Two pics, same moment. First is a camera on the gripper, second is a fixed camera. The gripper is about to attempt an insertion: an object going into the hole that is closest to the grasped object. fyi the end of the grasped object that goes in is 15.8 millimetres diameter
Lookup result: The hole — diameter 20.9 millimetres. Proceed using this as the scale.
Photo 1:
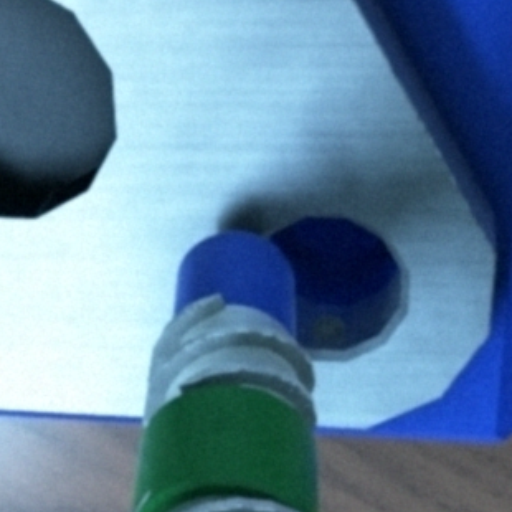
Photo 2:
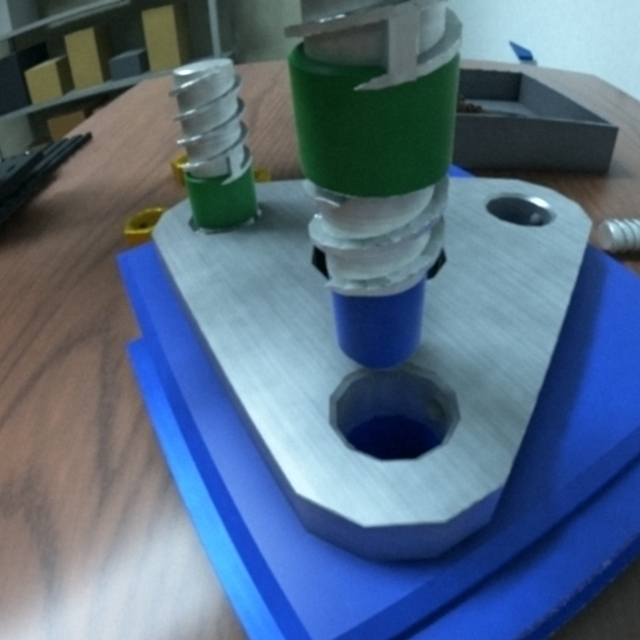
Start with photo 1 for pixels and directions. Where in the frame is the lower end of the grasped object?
(235, 270)
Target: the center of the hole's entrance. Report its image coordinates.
(324, 289)
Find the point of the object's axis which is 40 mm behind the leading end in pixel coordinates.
(227, 460)
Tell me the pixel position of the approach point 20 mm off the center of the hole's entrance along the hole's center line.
(312, 362)
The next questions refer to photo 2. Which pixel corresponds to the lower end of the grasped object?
(379, 342)
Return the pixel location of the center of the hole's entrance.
(394, 407)
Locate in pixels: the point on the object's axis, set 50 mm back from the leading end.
(374, 83)
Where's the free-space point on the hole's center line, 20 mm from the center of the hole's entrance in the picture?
(397, 320)
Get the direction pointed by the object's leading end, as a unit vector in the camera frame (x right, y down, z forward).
[0.01, 0.56, 0.83]
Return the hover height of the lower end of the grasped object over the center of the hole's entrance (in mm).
4.3 mm
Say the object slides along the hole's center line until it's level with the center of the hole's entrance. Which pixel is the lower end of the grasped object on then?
(379, 358)
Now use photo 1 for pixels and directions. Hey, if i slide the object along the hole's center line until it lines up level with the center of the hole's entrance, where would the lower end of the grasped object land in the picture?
(240, 257)
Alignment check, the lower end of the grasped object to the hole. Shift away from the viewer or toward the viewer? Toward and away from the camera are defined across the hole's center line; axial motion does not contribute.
away
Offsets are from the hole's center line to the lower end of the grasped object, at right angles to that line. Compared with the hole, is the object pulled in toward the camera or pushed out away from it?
Pulled in
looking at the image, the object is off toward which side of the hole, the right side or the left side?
the left side
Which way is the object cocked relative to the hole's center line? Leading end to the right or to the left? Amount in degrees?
left, 7°
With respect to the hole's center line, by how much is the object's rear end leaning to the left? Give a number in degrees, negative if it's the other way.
-7
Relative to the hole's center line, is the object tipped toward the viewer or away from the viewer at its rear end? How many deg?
away, 4°
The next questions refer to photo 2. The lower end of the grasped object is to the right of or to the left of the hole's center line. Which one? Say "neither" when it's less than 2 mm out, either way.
left
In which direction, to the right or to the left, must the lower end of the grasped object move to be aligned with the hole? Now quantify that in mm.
right, 3.0 mm
